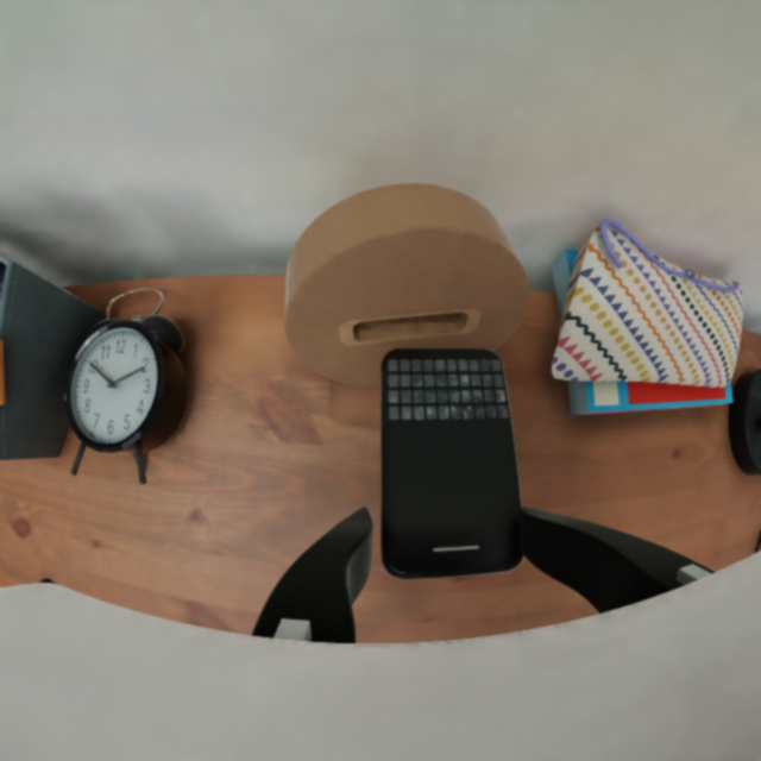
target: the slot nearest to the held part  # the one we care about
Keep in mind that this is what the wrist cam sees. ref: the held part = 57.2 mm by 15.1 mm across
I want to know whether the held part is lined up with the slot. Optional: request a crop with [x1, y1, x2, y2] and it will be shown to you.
[170, 210, 610, 650]
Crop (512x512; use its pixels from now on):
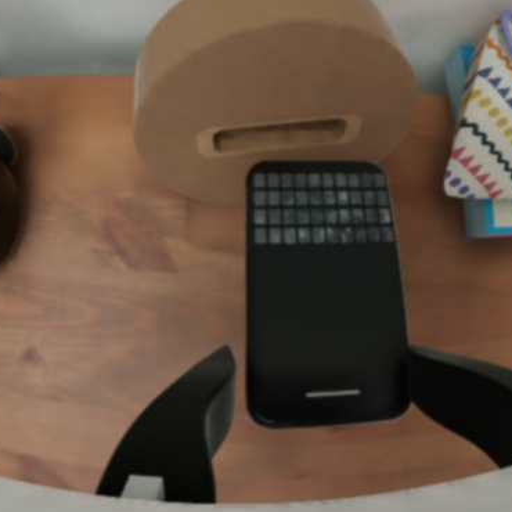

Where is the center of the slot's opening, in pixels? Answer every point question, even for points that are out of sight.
(280, 135)

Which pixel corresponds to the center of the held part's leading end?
(315, 166)

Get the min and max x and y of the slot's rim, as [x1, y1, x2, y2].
[213, 118, 346, 153]

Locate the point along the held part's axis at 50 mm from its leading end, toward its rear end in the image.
(324, 285)

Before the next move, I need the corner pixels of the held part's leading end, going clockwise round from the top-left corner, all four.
(255, 157), (376, 159), (369, 173), (254, 173)

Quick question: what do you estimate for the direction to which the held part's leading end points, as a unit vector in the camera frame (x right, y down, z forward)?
[0.00, -0.89, 0.45]

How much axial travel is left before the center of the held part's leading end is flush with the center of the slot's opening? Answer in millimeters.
19.7 mm

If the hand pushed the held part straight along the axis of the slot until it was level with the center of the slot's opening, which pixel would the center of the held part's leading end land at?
(305, 128)

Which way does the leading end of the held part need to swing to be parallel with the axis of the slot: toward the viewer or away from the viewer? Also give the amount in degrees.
Away, 1°

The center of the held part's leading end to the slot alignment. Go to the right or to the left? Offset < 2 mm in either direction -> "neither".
Left

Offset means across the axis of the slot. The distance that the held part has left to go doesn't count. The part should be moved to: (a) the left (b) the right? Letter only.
a

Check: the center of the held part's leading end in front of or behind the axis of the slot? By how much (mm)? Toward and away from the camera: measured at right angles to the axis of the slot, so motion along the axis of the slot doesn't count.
In front, 1.0 mm

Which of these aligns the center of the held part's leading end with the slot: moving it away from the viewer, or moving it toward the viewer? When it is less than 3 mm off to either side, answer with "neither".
neither

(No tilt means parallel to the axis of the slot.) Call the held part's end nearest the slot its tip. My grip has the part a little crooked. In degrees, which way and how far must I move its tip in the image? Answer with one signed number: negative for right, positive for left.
8°

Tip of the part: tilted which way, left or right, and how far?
8° to the right

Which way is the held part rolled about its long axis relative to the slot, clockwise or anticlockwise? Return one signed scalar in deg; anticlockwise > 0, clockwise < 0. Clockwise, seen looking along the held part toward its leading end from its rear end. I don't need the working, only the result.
0
